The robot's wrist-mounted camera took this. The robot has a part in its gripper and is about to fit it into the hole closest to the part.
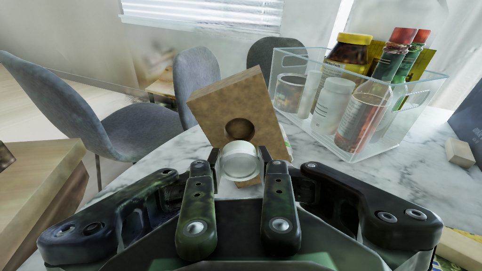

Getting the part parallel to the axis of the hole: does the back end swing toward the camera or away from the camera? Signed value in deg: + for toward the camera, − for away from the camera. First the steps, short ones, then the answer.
If it were straight, the part would be seen about 40° from end-on
It's seen about 45° from end-on
Its back end leans 45 - 40 = 5° away from the camera, so its leading end points toward the camera
Final answer: 5
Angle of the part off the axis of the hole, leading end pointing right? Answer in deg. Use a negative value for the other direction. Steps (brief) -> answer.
Leading end at (239, 152)
10 mm back along its center line: (239, 161)
If it were straight, that would be at (239, 160)
The difference has a component of 0.4 px right
At about 1.24 px/mm, that's 0.4 / 1.24 = 0.3 mm
Its back end leans asin(0.3 / 10) = 2° that way, so its leading end points left
Final answer: -2
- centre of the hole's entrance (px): (239, 131)
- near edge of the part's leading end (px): (239, 140)
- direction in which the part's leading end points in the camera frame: [-0.04, -0.64, 0.77]
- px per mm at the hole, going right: 1.0
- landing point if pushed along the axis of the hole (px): (239, 131)
